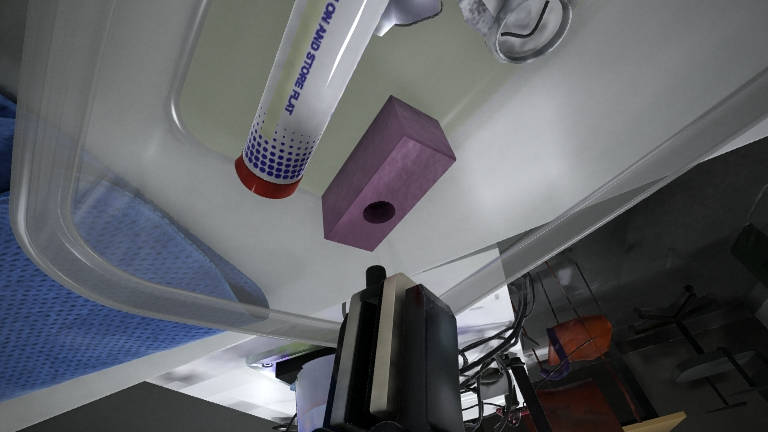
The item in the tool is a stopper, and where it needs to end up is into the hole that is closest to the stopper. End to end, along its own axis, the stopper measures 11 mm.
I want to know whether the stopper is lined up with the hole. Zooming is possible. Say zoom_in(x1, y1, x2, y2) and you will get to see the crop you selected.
zoom_in(290, 170, 440, 320)
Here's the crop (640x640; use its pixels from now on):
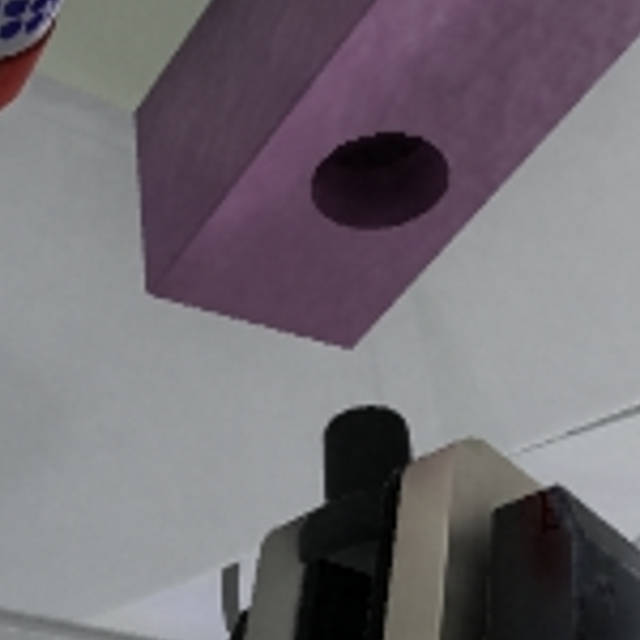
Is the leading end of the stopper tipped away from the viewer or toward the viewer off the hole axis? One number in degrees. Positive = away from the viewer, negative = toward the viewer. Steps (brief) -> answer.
If it were straight, the stopper would be seen about 56° from end-on
It's seen about 60° from end-on
Its tail end leans 60 - 56 = 4° away from the viewer, so its leading end points toward the viewer
Answer: -4
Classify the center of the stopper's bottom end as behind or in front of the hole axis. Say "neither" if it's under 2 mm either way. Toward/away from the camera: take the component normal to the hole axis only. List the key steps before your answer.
Leading end at [364, 422], hole at [380, 183]
Gap along the axis ≈ 19.9 mm
Pushed straight in, it lands at [327, 217]
Its miss has a component of 23.2 px away from the viewer
Scale that way ≈ 8.51 px/mm
Offset = 23.2 / 8.51 = 2.7 mm
Answer: Behind
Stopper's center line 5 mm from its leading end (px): [370, 485]
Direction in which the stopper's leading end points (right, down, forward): [-0.10, -0.78, 0.61]
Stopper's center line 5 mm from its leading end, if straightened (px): [374, 482]
